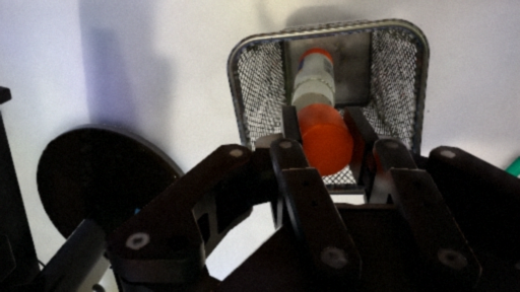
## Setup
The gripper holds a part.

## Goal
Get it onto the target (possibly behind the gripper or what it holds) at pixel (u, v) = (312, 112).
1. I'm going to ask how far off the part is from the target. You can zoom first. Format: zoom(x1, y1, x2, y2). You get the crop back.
zoom(270, 60, 380, 170)
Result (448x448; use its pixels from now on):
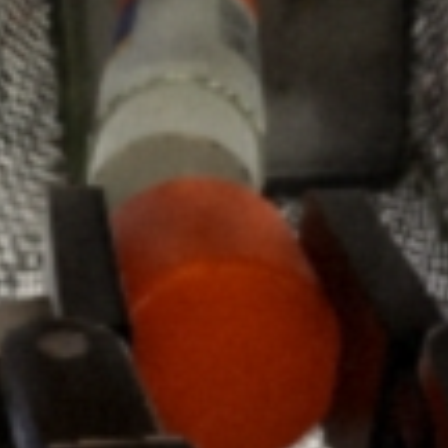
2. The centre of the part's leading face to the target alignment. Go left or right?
left
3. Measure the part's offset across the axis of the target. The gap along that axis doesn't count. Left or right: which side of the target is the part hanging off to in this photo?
right
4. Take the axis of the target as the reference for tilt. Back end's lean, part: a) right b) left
a
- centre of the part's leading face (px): (189, 279)
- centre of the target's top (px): (171, 213)
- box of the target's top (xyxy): [84, 132, 260, 290]
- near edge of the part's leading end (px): (195, 176)
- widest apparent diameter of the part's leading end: 221 px
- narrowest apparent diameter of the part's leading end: 194 px
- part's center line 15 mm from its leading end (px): (208, 331)
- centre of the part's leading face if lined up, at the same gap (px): (167, 272)
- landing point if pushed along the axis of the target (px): (192, 219)
